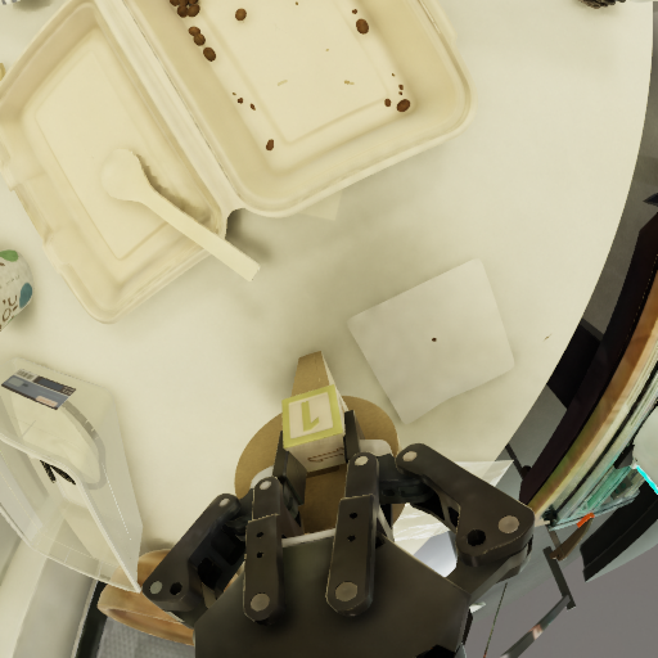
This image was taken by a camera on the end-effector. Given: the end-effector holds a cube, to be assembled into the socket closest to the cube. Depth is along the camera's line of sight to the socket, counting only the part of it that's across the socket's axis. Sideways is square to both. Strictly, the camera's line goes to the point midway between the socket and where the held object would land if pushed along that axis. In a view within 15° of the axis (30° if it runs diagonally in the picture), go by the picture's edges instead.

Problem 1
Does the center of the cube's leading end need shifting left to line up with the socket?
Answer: yes
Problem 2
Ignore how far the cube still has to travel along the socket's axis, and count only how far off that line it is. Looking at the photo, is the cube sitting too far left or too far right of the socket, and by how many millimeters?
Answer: Too far right, 12.7 mm
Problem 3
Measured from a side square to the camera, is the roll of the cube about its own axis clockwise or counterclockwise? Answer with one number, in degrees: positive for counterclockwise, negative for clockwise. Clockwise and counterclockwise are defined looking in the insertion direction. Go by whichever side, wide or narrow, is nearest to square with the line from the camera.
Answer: -21
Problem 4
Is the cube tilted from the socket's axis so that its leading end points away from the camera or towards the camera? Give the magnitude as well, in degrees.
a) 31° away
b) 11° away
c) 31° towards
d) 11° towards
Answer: b
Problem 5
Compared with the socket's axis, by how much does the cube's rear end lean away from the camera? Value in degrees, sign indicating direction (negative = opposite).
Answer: -11
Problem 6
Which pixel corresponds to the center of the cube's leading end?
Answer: (330, 443)
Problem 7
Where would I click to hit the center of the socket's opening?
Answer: (310, 454)
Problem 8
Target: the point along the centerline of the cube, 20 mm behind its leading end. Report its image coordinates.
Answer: (317, 424)
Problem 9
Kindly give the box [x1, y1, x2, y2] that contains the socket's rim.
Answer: [283, 427, 339, 483]
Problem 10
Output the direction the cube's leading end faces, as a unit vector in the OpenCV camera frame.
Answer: [0.31, 0.72, 0.62]
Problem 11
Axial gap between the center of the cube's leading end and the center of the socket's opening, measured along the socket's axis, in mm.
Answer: 3.9 mm
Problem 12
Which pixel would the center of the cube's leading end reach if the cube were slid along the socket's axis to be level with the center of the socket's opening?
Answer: (332, 447)
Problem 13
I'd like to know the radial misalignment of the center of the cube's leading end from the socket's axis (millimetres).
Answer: 13.1 mm
